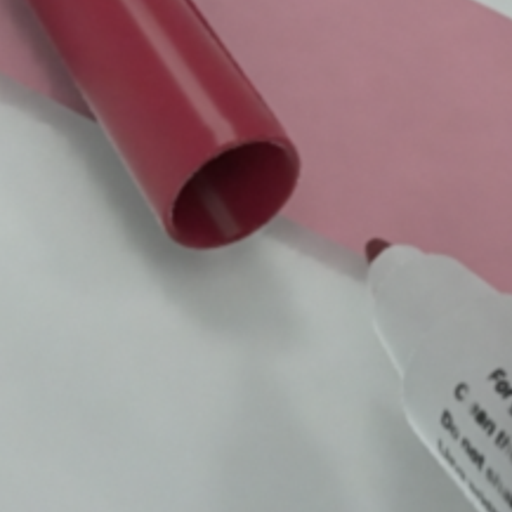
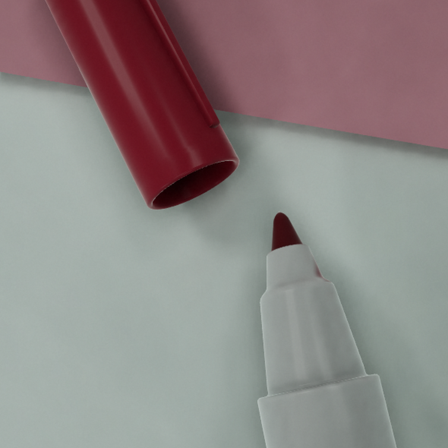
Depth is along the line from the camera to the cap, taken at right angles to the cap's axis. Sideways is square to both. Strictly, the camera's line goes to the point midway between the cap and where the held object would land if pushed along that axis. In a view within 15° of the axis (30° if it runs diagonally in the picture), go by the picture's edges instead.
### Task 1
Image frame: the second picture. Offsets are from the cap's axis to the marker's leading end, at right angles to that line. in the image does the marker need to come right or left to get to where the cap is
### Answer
left
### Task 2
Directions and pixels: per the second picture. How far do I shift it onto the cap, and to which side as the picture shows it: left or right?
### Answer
9.2 mm to the left
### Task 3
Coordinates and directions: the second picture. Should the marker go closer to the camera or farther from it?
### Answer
Farther
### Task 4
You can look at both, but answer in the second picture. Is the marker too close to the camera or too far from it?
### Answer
Too close
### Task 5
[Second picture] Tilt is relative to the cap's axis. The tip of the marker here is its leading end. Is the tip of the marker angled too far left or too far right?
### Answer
Too far right
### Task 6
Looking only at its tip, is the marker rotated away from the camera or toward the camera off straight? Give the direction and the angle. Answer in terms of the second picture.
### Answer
Away from the camera, 12°
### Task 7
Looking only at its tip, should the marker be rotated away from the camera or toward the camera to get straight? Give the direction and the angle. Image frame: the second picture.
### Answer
Toward the camera, 12°
